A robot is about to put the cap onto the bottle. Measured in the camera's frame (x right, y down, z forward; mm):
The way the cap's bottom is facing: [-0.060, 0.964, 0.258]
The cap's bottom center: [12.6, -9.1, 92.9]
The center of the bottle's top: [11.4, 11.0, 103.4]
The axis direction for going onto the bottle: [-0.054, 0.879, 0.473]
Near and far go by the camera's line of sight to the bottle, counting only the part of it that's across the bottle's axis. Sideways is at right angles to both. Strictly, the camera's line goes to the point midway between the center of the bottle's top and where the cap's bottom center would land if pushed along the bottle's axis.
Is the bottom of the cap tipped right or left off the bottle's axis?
Right
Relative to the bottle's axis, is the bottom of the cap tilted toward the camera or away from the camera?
Toward
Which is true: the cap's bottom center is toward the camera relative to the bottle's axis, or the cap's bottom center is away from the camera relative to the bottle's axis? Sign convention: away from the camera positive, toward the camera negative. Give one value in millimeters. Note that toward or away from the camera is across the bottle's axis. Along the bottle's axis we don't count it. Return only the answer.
0
